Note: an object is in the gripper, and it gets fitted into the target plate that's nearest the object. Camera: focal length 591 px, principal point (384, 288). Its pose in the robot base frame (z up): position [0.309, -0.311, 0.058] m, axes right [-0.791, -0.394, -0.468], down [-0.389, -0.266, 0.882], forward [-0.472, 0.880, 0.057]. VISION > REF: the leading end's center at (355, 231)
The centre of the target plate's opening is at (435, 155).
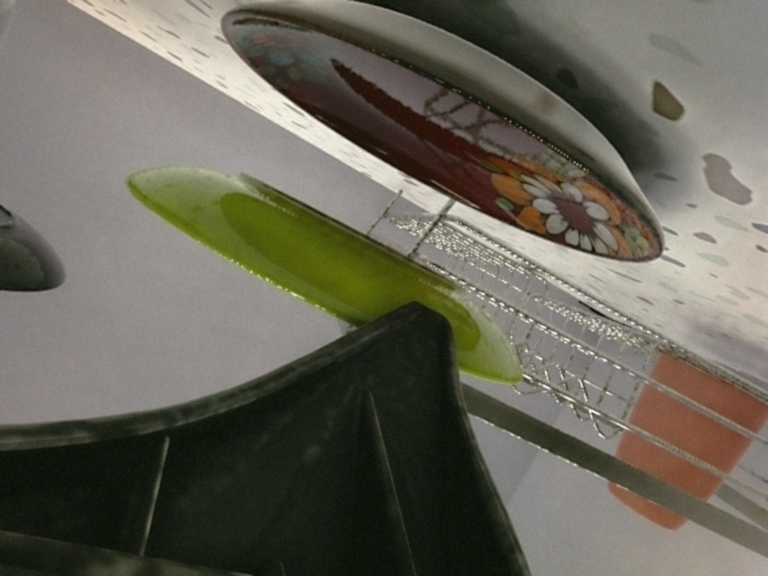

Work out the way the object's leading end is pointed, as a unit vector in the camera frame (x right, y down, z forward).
[0.46, -0.88, -0.08]

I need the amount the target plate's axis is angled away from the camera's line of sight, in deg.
80

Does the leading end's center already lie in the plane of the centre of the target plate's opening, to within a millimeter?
No

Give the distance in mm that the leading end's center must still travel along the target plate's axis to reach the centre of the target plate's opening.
36 mm

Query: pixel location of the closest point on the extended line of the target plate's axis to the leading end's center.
(386, 247)

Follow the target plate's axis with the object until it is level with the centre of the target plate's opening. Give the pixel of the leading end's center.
(402, 142)

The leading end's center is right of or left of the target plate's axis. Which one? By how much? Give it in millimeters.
12 mm left

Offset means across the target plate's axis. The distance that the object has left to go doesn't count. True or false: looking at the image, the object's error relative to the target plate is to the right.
False

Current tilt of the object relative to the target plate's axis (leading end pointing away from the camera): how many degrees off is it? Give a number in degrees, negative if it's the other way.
-1

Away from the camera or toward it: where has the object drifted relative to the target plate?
Away from it

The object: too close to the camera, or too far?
Too far

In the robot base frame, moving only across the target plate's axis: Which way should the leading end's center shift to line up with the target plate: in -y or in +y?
-y

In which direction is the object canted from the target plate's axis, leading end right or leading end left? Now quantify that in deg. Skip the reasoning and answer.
0°

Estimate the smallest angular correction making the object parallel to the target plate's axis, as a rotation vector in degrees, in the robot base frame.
[1, 1, 0]

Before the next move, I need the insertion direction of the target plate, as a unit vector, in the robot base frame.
[0.00, 0.00, -1.00]

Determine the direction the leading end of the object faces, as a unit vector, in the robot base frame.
[0.02, -0.02, -1.00]

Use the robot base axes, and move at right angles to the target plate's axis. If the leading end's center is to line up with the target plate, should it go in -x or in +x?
-x
